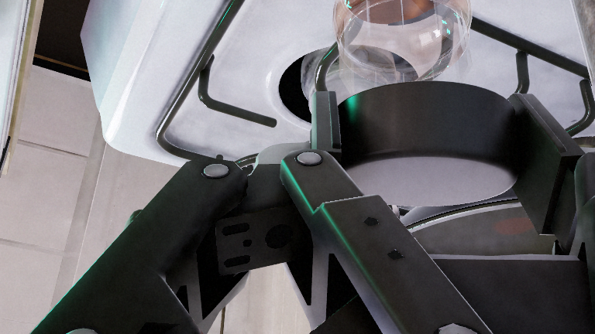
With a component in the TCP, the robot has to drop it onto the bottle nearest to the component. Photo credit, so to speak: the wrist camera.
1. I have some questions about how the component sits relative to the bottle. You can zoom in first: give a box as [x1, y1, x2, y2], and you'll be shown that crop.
[265, 0, 595, 330]
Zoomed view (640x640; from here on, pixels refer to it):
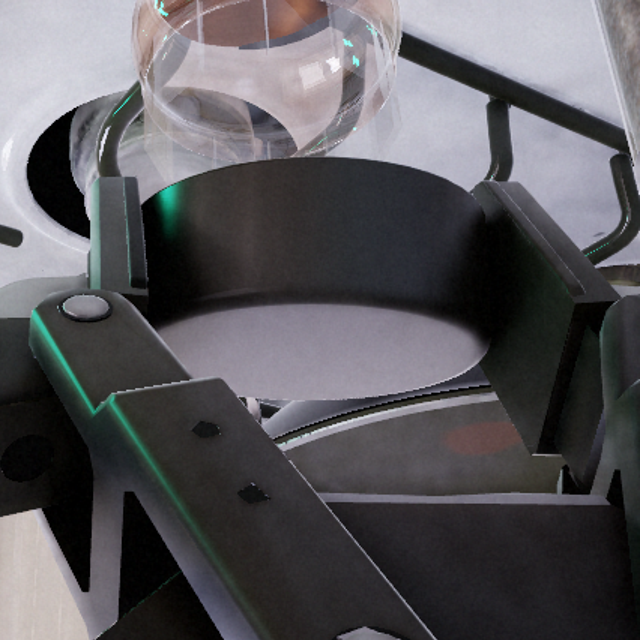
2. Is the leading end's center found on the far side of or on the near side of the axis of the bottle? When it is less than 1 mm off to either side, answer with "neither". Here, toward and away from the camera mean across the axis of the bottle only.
near side
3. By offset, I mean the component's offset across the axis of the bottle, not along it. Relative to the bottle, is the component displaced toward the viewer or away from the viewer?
Toward the viewer
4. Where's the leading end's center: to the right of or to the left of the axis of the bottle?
right
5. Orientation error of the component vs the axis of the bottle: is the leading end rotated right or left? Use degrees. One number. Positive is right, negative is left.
+3.6
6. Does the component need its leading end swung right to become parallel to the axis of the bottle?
no
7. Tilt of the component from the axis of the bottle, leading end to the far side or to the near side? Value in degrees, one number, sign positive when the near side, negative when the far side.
+10.9
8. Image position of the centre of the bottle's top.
[270, 137]
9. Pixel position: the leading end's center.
[302, 232]
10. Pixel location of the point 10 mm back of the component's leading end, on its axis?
[302, 297]
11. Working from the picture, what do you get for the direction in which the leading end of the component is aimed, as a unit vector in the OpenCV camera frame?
[0.05, -0.95, 0.31]
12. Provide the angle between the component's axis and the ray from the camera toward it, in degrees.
67.3°
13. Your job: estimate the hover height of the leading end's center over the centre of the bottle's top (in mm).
34 mm
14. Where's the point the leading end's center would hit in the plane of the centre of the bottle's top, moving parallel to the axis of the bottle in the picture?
[286, 55]
